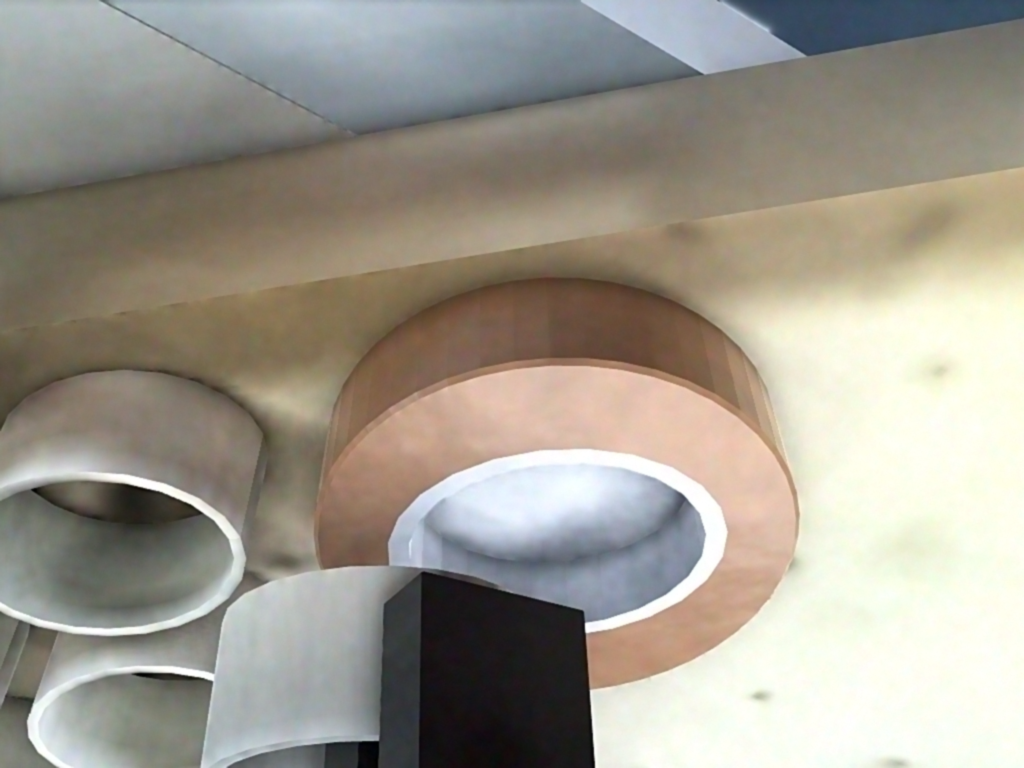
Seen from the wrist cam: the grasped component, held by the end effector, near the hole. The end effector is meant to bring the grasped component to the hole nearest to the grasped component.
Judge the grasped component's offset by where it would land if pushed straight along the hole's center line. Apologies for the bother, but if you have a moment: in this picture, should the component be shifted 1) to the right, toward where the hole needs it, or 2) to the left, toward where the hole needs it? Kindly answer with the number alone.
1

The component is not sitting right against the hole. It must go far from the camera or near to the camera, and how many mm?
Far from the camera, by 1.2 mm.

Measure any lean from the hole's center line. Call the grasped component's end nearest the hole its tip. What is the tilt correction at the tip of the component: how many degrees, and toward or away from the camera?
13° away from the camera

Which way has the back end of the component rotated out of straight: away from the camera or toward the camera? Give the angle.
Away from the camera, 13°

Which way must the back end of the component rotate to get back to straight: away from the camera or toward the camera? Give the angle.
Toward the camera, 13°
